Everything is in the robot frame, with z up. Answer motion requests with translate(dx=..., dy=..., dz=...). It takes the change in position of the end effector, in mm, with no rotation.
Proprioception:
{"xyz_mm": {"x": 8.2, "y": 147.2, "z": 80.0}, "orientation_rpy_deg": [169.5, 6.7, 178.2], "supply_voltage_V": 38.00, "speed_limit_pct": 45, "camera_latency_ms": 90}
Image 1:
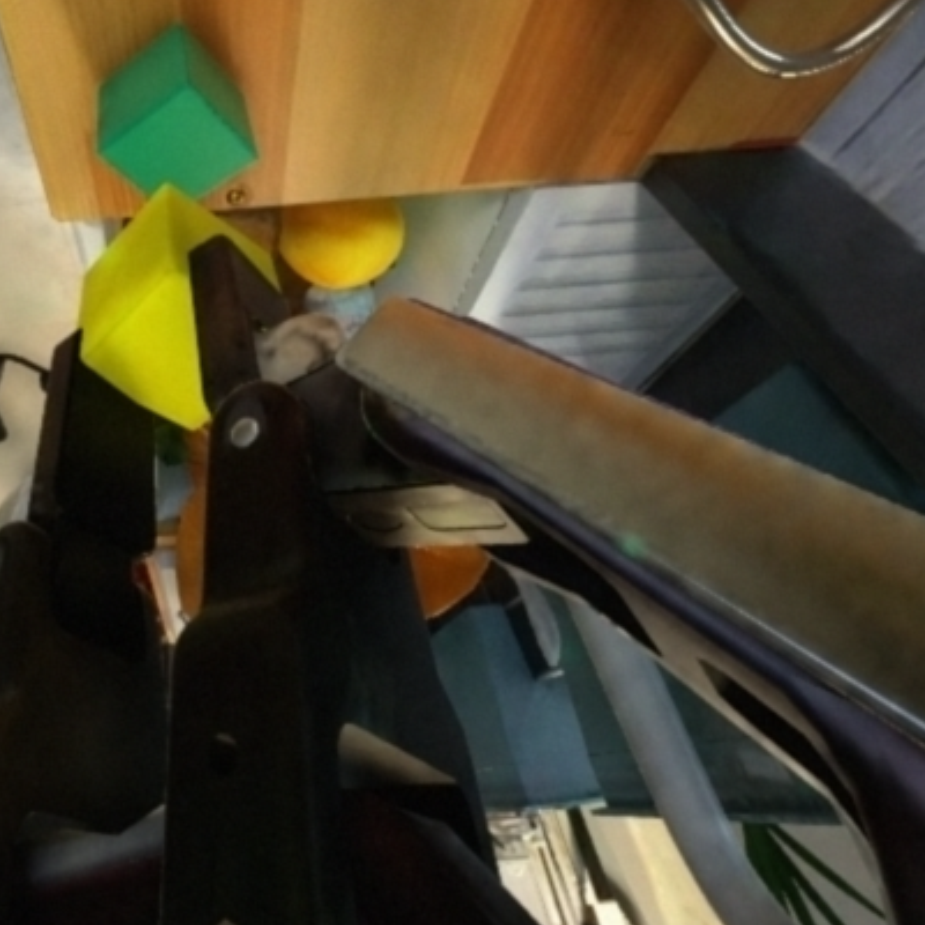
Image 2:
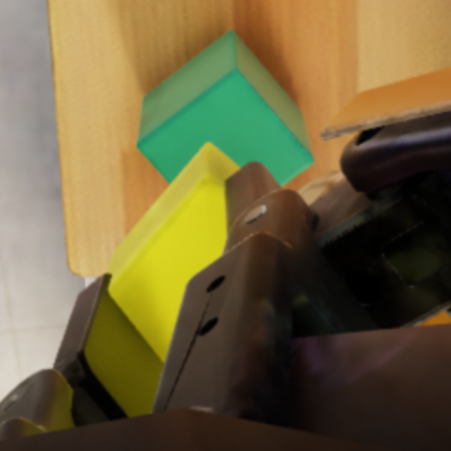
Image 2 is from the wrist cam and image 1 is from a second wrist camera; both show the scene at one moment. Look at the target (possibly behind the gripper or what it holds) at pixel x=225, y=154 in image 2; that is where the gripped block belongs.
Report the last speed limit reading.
45%
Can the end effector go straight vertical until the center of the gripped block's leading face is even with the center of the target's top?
translate(dx=0.0, dy=0.0, dz=-31.8)
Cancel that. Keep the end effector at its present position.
translate(dx=0.0, dy=0.0, dz=0.0)
